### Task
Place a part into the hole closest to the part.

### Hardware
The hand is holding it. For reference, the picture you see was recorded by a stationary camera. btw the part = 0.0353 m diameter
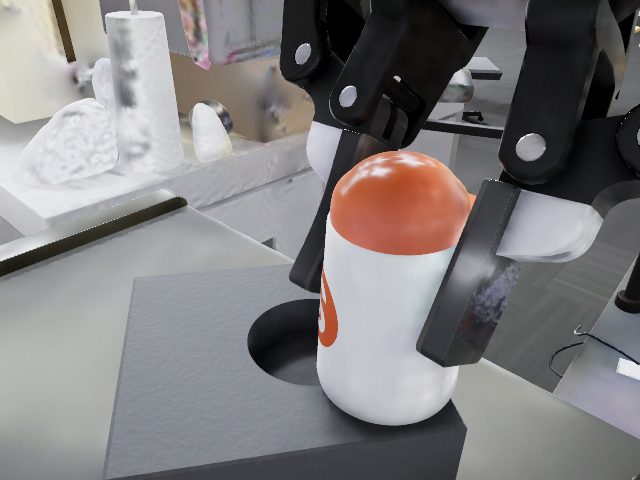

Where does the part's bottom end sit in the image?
(385, 371)
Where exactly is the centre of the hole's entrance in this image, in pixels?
(313, 337)
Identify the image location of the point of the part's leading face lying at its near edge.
(386, 427)
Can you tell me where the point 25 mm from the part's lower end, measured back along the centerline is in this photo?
(392, 293)
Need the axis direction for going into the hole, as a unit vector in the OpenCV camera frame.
[-0.03, 0.86, 0.50]
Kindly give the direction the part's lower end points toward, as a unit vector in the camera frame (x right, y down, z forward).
[0.00, 0.85, 0.53]
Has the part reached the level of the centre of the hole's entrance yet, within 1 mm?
yes
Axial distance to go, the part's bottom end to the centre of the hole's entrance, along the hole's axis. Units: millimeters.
1.0 mm
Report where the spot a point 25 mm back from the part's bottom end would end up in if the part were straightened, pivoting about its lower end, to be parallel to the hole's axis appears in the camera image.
(394, 291)
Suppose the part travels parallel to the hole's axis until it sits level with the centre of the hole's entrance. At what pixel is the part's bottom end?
(385, 374)
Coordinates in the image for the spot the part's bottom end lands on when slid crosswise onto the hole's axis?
(313, 335)
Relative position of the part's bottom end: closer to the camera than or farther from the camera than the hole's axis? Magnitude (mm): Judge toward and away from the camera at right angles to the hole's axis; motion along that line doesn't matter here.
11.9 mm closer
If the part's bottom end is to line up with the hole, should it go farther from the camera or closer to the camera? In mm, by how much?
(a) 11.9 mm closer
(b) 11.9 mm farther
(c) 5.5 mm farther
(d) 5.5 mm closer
b
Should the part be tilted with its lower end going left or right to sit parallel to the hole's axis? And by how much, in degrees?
1.4° left
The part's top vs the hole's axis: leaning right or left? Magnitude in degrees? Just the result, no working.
1.4° left
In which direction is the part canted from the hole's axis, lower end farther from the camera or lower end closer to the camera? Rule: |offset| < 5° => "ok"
ok
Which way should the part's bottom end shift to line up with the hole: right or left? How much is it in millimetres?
19.9 mm left
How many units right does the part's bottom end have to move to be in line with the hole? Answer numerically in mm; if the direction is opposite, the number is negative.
-19.9
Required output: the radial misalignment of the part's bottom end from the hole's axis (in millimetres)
23.2
